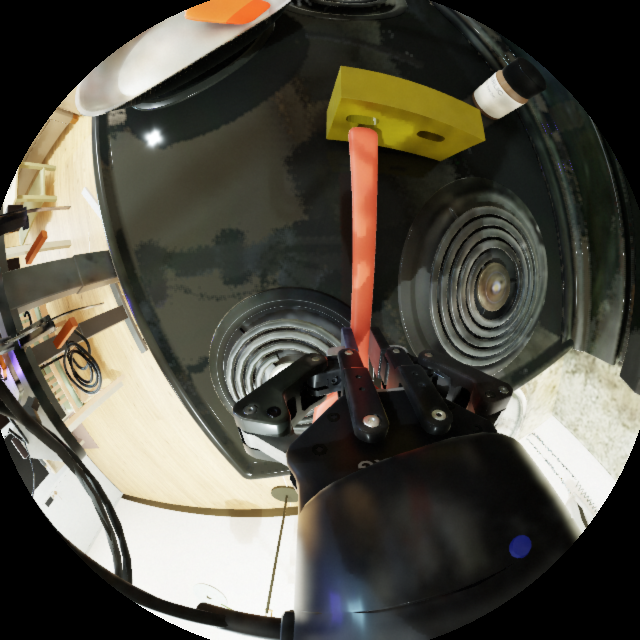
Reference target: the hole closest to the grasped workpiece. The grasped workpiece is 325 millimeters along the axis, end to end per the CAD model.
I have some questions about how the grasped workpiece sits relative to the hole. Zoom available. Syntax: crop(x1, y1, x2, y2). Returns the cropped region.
crop(280, 50, 430, 200)
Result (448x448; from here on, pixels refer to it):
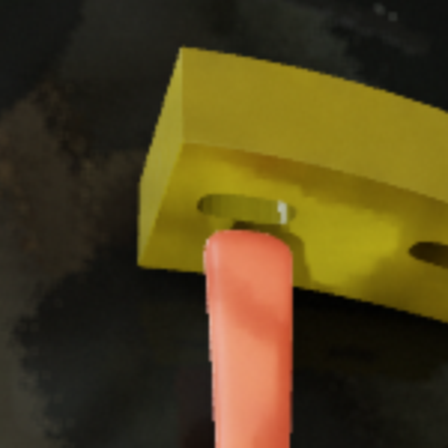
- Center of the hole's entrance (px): (247, 209)
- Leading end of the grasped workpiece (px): (247, 234)
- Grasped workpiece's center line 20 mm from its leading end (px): (250, 308)
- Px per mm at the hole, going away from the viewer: 2.0
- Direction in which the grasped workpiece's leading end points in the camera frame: [0.00, -0.94, -0.34]

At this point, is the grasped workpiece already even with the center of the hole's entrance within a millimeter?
No
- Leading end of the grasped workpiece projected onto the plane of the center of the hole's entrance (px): (246, 204)
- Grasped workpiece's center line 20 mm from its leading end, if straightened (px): (249, 306)

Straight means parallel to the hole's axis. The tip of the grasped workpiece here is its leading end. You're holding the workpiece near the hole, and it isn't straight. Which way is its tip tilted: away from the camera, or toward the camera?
toward

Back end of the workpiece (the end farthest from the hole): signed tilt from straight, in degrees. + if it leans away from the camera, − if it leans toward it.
3°

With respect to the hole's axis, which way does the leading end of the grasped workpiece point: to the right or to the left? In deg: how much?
1 degree left
